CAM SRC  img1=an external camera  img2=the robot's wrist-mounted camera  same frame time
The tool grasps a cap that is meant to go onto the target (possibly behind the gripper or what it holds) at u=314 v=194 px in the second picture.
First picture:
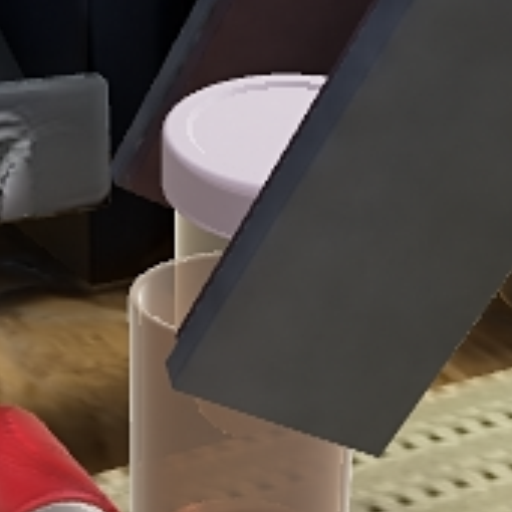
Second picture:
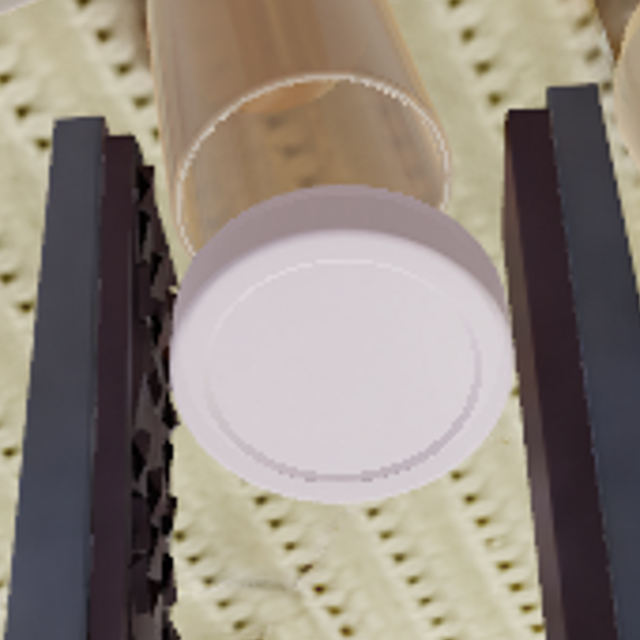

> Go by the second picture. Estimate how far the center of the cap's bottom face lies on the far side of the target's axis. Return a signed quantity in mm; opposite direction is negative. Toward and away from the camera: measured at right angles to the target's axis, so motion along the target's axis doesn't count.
4.1
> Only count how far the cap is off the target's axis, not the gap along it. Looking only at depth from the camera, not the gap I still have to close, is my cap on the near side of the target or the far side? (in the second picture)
It's on the far side.
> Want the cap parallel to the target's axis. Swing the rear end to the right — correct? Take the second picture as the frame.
yes
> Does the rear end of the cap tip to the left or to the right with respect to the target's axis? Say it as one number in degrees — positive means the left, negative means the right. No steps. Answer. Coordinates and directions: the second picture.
9
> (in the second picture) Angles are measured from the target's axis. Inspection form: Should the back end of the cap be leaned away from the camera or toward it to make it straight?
The back end should be leaned 4° away from the camera.
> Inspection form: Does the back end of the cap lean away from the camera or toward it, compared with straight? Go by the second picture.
The back end leans 4° toward the camera.
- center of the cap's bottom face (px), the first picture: (292, 183)
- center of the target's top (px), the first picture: (245, 293)
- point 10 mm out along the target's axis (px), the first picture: (247, 189)
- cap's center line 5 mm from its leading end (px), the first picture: (294, 133)
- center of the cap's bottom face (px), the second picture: (340, 325)
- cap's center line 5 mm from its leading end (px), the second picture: (341, 369)
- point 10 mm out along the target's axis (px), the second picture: (336, 274)
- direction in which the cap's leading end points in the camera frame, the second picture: [0.00, -0.48, 0.88]
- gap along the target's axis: 10.4 mm
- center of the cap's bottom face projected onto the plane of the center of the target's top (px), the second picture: (317, 239)
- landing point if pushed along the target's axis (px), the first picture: (289, 290)
